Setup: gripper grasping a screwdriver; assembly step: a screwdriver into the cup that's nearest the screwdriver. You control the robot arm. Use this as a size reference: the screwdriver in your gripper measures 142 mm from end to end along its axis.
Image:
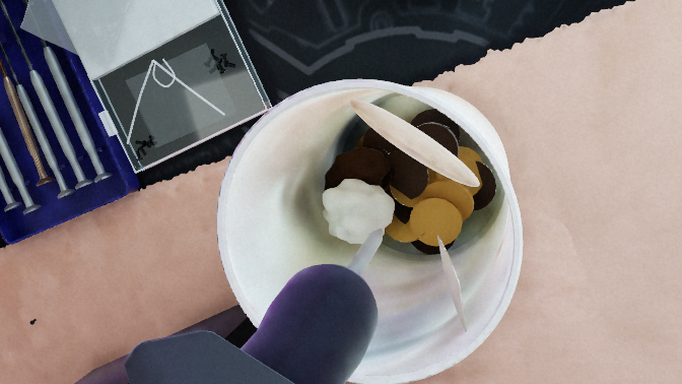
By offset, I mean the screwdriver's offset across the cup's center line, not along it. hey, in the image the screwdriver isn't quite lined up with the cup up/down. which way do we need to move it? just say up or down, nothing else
down
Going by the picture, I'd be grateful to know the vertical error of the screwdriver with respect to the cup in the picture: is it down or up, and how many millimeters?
Up, 6 mm
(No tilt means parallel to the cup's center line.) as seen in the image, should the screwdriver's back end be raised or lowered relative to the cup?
it should be raised.
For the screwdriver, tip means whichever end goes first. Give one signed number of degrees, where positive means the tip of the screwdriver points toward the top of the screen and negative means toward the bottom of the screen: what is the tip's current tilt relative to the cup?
2
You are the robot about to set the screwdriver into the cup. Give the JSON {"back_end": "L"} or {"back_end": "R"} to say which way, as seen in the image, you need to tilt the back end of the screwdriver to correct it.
{"back_end": "L"}
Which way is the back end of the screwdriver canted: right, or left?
It's canted right.
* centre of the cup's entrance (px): x=362, y=238
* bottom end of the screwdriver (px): x=380, y=230
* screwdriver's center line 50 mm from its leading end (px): x=339, y=296
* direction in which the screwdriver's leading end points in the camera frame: [0.18, -0.21, 0.96]
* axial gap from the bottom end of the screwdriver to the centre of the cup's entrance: 12 mm
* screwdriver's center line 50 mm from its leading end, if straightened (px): x=330, y=288
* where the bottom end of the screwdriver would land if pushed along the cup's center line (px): x=389, y=220
